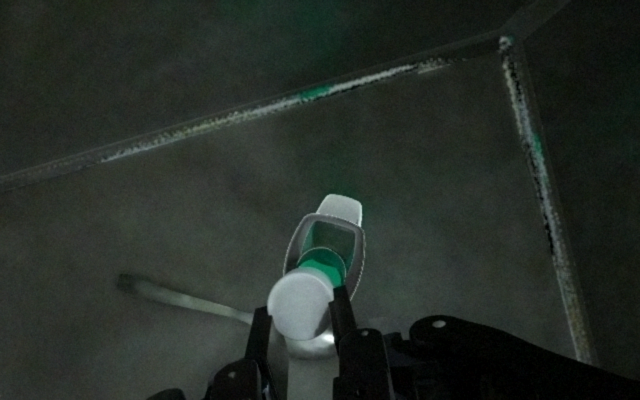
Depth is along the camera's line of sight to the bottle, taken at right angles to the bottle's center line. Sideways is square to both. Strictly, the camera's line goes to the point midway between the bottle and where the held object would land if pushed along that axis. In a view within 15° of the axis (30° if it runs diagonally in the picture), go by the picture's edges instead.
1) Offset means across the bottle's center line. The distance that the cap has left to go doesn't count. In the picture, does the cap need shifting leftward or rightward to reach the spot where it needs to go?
It needs shifting rightward.

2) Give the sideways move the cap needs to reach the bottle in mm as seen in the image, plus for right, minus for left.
+1.8 mm

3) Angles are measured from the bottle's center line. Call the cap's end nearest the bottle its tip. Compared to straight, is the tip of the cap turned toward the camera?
No

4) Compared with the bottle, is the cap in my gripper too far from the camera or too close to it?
It's too far from the camera.

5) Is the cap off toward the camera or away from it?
away

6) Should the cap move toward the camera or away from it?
toward
